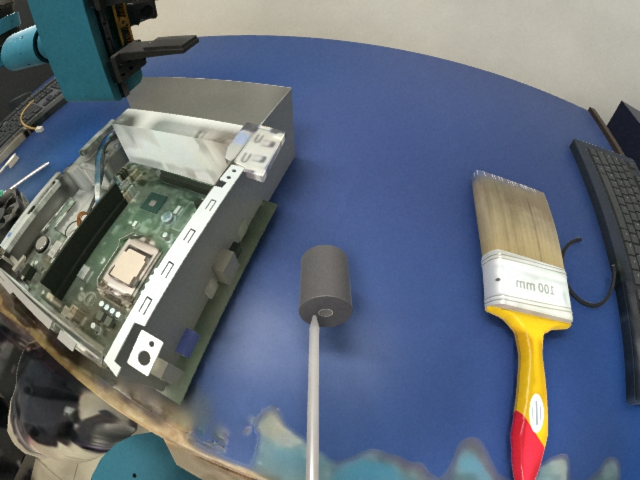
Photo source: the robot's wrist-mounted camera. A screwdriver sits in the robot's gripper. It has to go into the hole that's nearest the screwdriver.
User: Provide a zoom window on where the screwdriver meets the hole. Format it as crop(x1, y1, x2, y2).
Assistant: crop(270, 270, 370, 370)
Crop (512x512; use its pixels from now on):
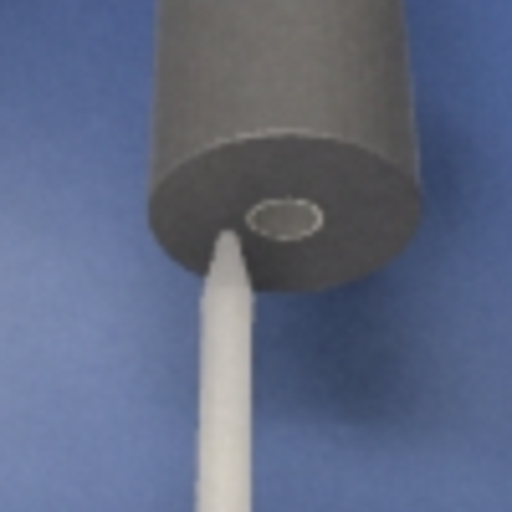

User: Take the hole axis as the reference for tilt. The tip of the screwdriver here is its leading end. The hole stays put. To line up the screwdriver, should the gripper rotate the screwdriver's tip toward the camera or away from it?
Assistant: Rotate the tip 5.5° toward the camera.

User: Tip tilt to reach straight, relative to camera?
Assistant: 5.5° toward the camera.

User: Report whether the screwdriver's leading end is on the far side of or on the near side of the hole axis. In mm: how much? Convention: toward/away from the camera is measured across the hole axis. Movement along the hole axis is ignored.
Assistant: Near side, 0.6 mm

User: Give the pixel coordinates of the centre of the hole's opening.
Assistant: (284, 219)

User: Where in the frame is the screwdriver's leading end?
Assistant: (228, 235)

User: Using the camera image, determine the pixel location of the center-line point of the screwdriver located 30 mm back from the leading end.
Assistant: (222, 426)

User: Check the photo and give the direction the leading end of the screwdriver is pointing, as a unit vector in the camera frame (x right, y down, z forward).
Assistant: [0.01, -0.58, 0.81]

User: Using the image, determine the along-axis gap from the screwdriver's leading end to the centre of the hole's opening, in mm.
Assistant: 2.9 mm

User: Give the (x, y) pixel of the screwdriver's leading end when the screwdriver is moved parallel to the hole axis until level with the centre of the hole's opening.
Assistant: (228, 217)
